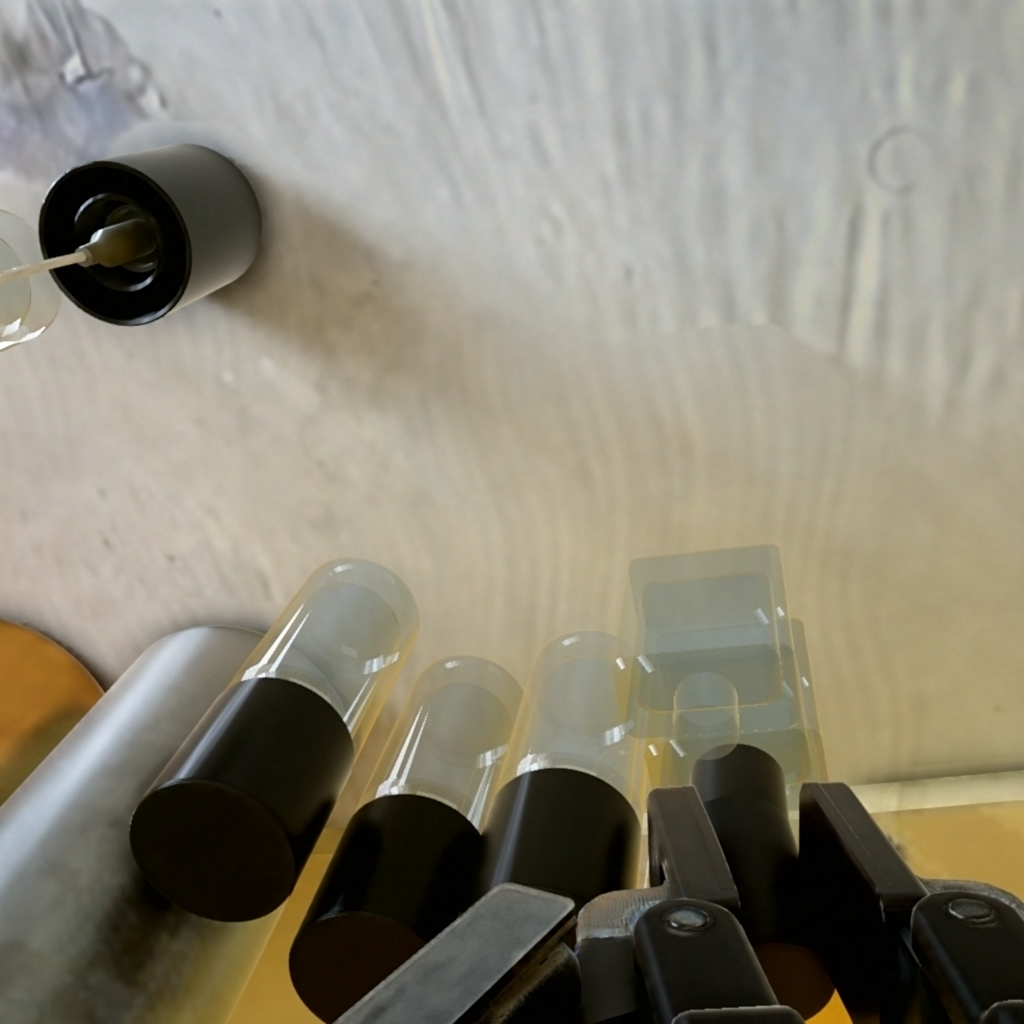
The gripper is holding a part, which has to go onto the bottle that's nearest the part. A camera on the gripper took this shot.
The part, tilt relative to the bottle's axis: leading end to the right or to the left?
Left

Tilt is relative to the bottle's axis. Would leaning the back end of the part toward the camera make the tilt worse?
No

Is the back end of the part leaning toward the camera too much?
No

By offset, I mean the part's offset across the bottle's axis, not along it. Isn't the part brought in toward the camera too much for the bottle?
Yes

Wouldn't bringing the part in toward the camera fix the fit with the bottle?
No

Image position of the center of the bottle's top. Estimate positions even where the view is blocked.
(705, 732)

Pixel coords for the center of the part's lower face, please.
(731, 840)

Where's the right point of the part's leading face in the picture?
(791, 835)

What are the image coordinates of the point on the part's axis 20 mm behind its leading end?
(757, 944)

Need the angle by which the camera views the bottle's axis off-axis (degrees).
34°

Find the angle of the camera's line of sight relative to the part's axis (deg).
47°

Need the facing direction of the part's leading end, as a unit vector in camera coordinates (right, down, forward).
[-0.01, -0.49, 0.87]

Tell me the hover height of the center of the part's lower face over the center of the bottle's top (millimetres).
33 mm

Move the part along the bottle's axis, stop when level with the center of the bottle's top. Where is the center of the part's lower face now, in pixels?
(729, 722)
